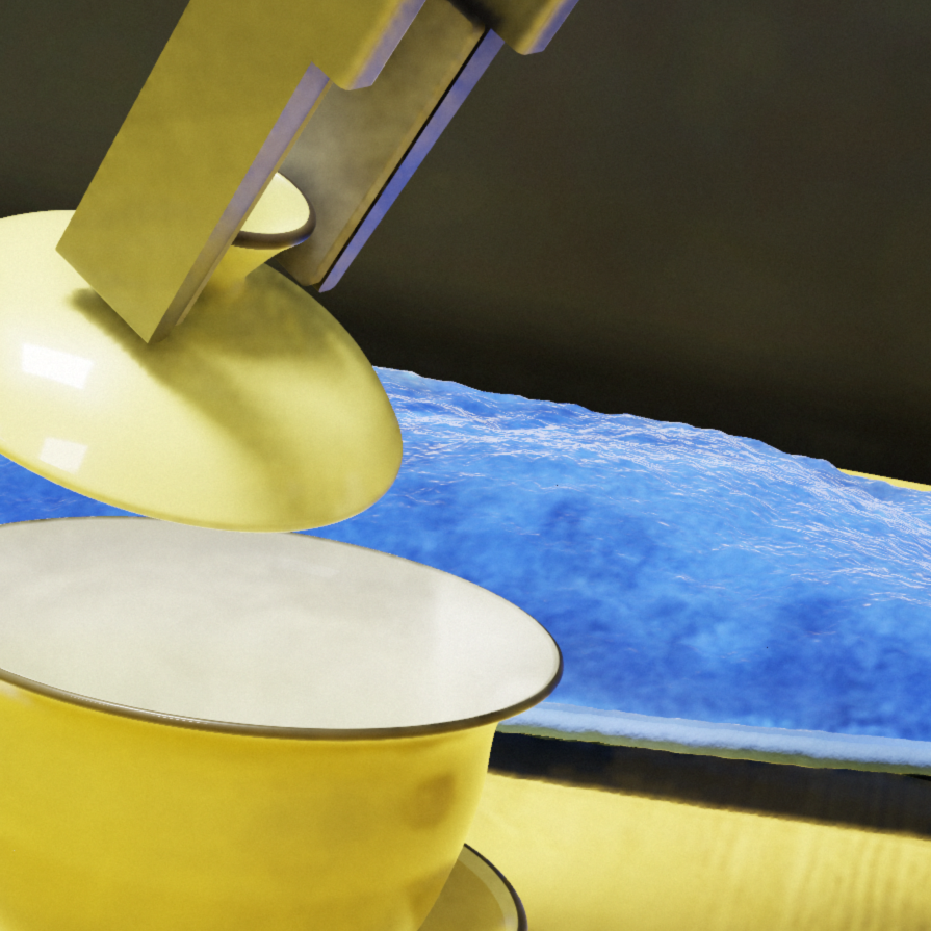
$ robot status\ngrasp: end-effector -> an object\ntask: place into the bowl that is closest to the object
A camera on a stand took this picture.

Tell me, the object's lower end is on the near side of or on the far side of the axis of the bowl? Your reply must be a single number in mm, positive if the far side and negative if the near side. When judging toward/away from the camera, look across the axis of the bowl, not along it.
+24.6
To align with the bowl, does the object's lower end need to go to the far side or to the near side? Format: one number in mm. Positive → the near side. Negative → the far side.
+24.6
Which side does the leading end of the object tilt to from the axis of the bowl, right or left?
Left
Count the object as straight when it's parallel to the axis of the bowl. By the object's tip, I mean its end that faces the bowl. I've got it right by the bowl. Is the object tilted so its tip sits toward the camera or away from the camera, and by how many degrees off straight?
Tip away from the camera, 16°
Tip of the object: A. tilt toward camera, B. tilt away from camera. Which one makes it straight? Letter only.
A
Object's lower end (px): [149, 377]
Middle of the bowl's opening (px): [235, 614]
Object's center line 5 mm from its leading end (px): [160, 348]
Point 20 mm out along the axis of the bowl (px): [253, 473]
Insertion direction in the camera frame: [-0.15, 0.96, 0.22]
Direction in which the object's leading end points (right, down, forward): [-0.36, 0.82, 0.44]
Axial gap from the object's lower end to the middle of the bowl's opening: 25.7 mm
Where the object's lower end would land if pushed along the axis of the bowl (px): [128, 550]
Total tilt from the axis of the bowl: 20°
